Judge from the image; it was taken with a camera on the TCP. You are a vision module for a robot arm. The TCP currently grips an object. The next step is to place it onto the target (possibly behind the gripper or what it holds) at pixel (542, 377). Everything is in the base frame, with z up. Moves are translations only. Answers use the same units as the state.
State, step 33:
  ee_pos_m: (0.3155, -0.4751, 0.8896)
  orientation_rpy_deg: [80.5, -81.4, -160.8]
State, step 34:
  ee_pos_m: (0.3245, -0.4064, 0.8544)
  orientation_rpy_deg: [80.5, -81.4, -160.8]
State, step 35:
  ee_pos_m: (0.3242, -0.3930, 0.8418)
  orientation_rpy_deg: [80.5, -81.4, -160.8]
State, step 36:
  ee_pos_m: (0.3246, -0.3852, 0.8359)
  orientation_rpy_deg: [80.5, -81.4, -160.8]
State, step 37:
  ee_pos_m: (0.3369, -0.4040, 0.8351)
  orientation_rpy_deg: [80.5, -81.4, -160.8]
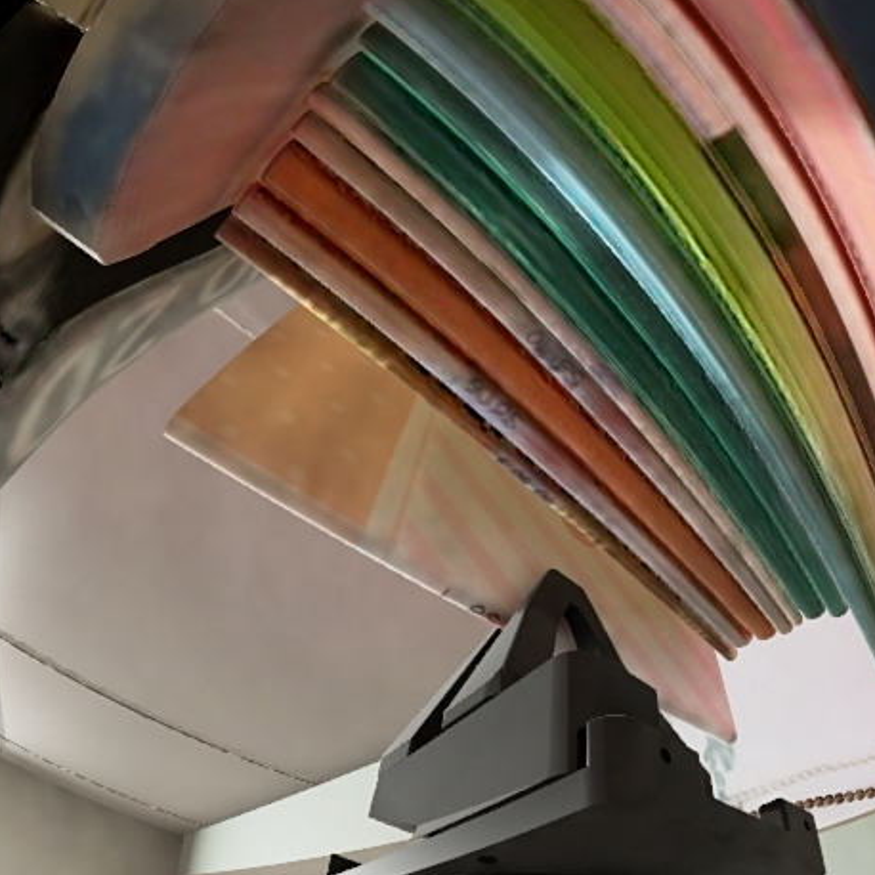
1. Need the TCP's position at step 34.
(0.3245, -0.4064, 0.8544)
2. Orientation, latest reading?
[80.5, -81.4, -160.8]
